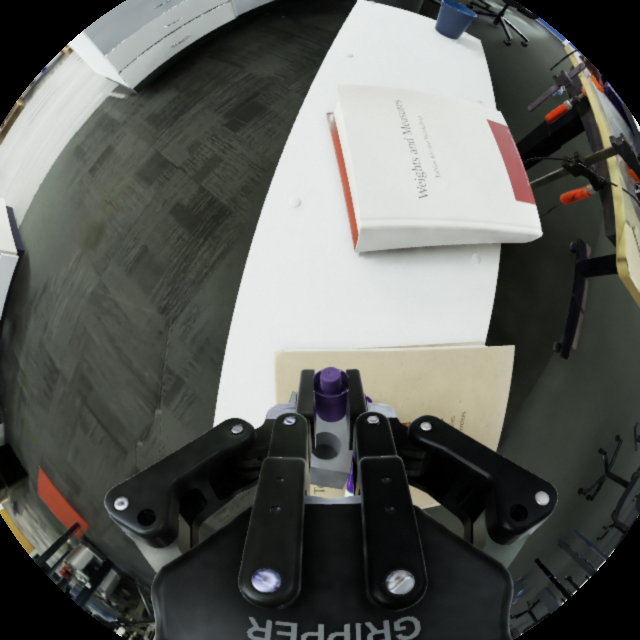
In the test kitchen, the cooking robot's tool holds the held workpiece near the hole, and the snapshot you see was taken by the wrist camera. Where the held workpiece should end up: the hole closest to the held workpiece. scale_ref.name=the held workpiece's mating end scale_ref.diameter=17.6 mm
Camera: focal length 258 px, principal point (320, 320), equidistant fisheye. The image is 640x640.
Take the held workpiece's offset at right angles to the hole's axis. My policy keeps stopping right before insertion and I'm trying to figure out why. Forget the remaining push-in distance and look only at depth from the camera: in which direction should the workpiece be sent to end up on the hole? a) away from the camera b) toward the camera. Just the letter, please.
b
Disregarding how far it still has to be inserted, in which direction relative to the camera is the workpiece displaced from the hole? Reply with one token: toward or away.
away
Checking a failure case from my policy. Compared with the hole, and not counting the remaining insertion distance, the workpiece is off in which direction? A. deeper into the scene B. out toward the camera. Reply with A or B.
A
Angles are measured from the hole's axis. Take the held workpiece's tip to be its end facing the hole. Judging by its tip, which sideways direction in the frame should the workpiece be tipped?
Left
